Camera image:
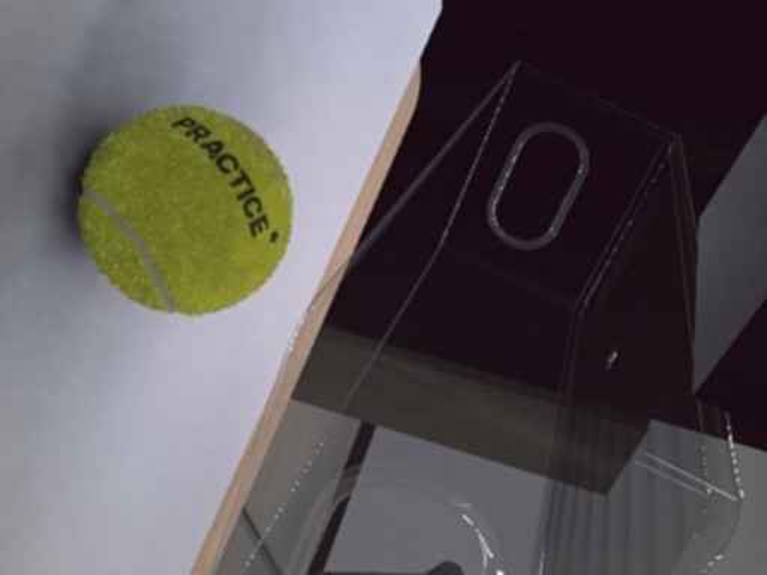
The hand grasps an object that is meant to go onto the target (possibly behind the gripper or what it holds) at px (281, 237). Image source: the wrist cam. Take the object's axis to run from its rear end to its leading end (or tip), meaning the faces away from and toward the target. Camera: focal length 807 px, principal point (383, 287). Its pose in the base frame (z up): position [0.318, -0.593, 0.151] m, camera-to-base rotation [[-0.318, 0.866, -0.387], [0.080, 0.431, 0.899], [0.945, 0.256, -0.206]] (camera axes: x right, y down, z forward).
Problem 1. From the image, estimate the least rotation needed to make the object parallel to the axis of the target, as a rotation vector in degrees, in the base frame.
[9, -6, 0]

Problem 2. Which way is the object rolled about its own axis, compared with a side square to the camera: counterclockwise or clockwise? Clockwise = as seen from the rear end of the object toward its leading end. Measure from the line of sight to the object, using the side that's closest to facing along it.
counterclockwise

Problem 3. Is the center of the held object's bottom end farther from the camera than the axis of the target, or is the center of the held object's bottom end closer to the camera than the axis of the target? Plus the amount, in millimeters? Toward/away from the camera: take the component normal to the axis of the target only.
11 mm farther

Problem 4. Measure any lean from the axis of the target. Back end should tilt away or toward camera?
toward

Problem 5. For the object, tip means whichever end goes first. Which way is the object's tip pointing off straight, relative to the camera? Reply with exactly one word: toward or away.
toward

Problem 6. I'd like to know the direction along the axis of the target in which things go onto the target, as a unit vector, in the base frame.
[0.00, 0.00, -1.00]

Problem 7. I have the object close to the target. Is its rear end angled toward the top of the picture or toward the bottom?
Bottom

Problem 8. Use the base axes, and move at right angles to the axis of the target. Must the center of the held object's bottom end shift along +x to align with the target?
yes
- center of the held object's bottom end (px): (404, 264)
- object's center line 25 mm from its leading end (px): (476, 297)
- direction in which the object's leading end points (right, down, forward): [-0.90, -0.42, 0.10]
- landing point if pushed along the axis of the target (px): (293, 235)
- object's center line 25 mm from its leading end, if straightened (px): (481, 285)
